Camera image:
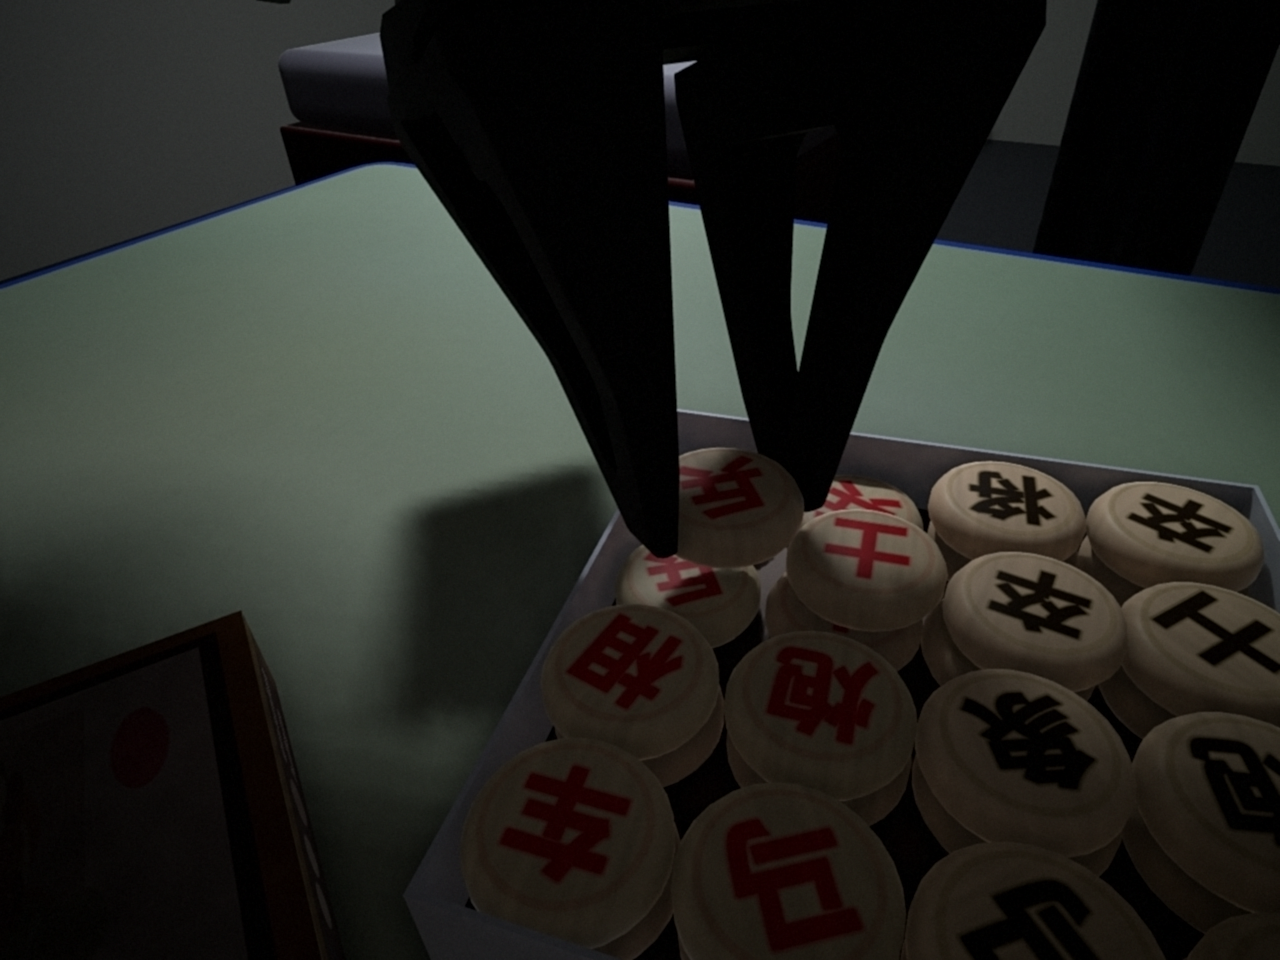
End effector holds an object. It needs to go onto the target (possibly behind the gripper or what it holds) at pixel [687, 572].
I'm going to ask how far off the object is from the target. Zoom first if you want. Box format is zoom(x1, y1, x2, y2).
zoom(540, 330, 920, 710)
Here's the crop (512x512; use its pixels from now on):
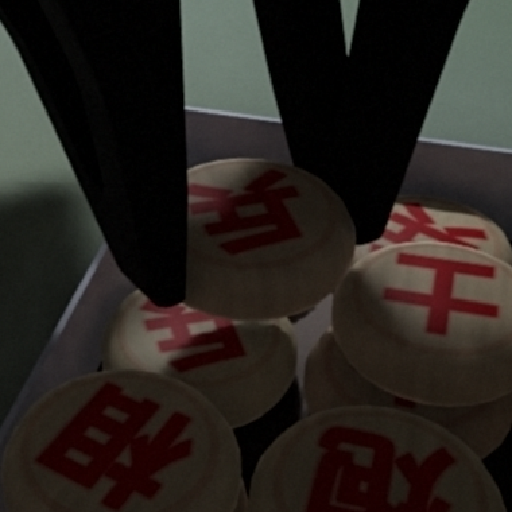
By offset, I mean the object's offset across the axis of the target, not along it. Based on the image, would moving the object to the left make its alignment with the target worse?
No
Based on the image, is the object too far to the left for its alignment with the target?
No
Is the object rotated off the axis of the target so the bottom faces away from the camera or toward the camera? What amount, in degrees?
away, 1.2 deg
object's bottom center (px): x=246, y=260
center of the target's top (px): x=198, y=327
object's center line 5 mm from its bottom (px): x=247, y=229
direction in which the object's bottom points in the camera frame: [0.04, 0.79, 0.61]
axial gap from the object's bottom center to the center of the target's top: 11.5 mm
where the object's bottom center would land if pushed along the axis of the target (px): x=244, y=326
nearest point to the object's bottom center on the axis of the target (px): x=198, y=261
